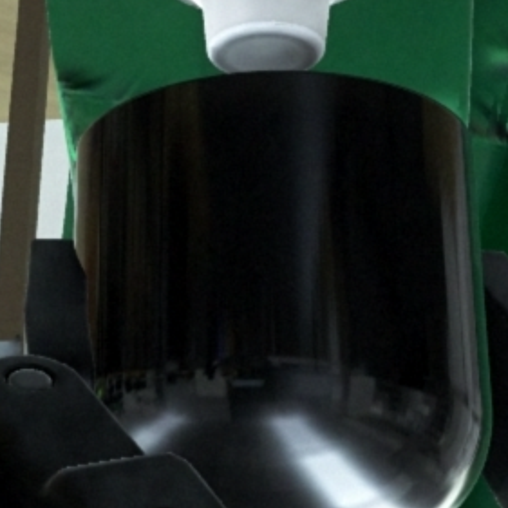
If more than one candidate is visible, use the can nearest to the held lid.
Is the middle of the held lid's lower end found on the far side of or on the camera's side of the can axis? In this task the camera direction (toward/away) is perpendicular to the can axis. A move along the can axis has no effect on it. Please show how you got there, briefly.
Leading end at (267, 160), can at (265, 56)
Gap along the axis ≈ 10.9 mm
Pushed straight on, it lands at (267, 89)
Its miss has a component of 32.8 px away from the camera
Scale that way ≈ 3.19 px/mm
Offset = 32.8 / 3.19 = 10.3 mm
Answer: Far side
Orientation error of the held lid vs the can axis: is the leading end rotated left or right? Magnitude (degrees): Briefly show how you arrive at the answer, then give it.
Leading end at (267, 160)
30 mm back along its center line: (271, 371)
If it were straight, that would be at (267, 373)
The difference has a component of 4.4 px right
At about 7.89 px/mm, that's 4.4 / 7.89 = 0.6 mm
Its rear end leans asin(0.6 / 30) = 1° that way, so its leading end points left
Answer: Left, 1°
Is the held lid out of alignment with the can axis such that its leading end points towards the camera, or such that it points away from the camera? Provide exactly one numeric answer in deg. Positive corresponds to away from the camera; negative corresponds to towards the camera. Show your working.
Leading end at (267, 160)
30 mm back along its center line: (271, 371)
If it were straight, that would be at (267, 373)
The difference has a component of 1.8 px towards the camera
At about 1.66 px/mm, that's 1.8 / 1.66 = 1.1 mm
Its rear end leans asin(1.1 / 30) = 2° that way, so its leading end points away from the camera
Answer: 2
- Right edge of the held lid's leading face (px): (470, 156)
